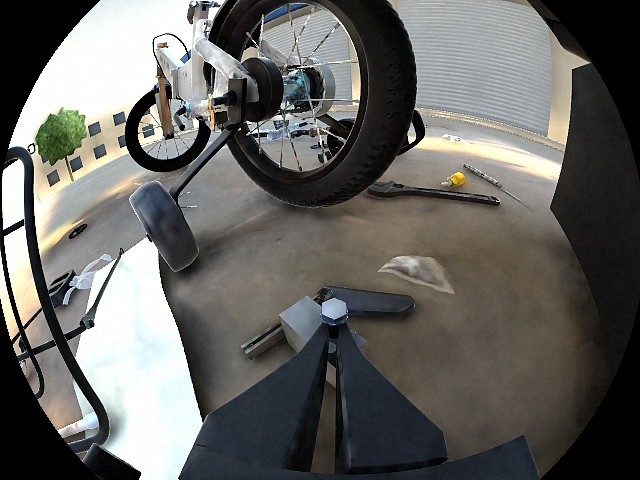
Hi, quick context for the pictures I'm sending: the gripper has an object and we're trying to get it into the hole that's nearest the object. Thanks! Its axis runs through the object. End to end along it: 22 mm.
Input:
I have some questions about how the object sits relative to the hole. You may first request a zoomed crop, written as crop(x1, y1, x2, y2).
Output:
crop(280, 290, 380, 390)
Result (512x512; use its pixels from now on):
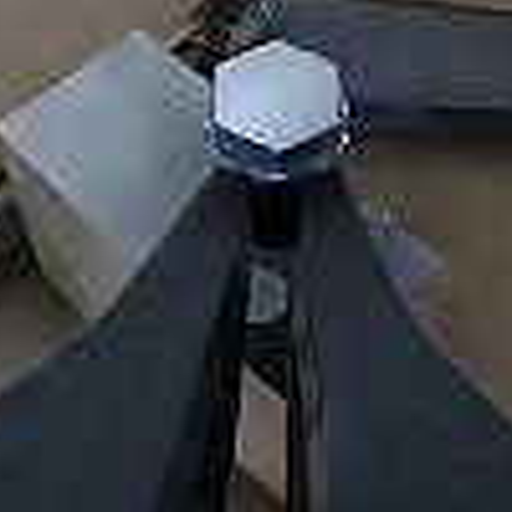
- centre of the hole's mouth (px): (256,294)
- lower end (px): (274,225)
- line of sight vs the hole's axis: 28°
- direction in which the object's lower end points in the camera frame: [0.03, 0.81, 0.59]
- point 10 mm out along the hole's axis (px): (252,247)
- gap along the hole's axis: 11.1 mm
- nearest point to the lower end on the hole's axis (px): (252,241)
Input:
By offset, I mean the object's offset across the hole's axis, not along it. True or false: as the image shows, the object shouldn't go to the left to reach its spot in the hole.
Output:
False
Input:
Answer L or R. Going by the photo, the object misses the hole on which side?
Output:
R
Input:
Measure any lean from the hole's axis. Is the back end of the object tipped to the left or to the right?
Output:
right
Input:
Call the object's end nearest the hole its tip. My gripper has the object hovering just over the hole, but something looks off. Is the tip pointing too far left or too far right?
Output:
Too far left.
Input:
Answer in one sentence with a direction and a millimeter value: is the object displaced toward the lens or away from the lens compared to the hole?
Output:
It is displaced 1.7 mm away from the lens.
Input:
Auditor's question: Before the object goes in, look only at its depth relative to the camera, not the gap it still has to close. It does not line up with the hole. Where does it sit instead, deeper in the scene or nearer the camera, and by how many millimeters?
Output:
Deeper in the scene, 1.7 mm
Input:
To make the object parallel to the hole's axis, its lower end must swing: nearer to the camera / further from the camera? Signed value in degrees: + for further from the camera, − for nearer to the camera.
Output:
-2
